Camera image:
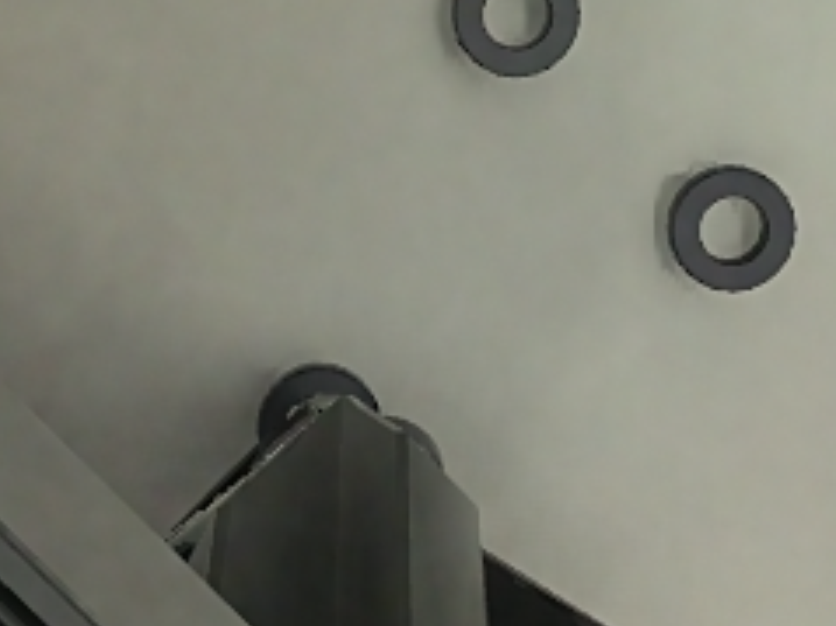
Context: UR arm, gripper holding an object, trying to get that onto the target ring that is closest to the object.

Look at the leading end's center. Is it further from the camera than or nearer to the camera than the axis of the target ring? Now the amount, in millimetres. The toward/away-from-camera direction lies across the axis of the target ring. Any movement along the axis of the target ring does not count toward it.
further, 3.7 mm
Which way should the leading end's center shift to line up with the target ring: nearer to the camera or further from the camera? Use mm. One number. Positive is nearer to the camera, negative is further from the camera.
3.7
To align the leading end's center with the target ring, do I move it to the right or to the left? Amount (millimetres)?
left, 3.9 mm
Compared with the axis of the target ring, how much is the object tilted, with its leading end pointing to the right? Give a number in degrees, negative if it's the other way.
7
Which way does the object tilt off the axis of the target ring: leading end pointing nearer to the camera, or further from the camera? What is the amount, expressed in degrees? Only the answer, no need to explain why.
nearer, 12°
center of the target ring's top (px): [320, 429]
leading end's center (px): [381, 470]
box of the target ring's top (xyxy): [257, 368, 382, 490]
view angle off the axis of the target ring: 15°
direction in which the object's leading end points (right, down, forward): [0.07, -0.30, 0.95]
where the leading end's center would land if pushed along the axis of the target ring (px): [380, 465]
